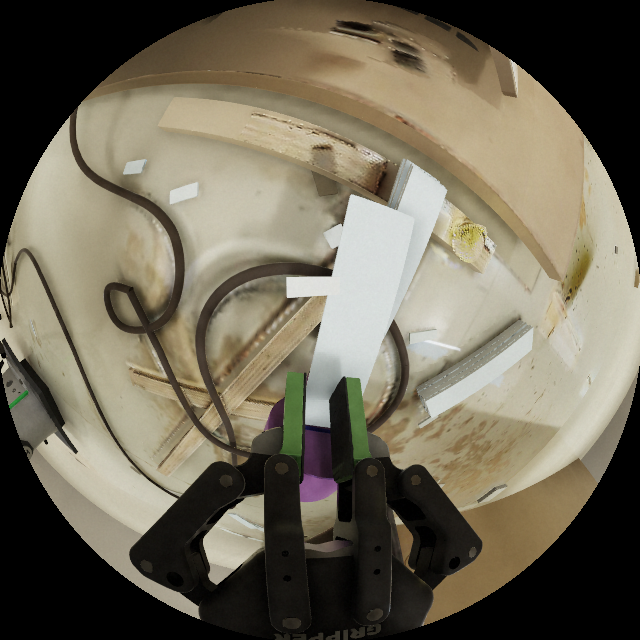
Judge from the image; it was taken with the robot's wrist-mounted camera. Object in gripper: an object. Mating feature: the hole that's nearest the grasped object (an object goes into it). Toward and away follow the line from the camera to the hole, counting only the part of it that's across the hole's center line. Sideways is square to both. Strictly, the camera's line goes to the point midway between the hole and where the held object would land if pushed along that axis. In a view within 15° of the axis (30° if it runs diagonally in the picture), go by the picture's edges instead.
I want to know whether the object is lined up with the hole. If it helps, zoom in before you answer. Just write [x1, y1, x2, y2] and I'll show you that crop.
[240, 180, 530, 470]
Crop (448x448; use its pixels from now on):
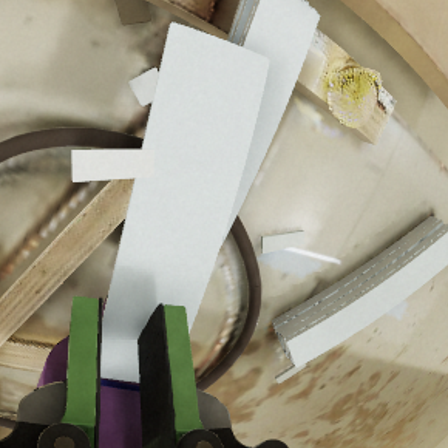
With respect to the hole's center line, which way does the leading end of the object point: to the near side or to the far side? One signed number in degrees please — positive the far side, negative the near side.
-6
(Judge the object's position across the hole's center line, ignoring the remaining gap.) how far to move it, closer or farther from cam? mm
closer, 2 mm
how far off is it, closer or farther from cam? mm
farther, 2 mm
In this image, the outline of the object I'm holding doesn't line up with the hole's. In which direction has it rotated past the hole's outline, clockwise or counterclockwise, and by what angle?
Clockwise, 3°.
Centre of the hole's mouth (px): [127, 386]
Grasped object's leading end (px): [129, 380]
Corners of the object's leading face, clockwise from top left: [89, 374], [167, 383], [168, 386], [89, 377]
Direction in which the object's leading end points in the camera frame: [-0.21, 0.95, 0.22]
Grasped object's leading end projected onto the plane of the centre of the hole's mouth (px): [127, 383]
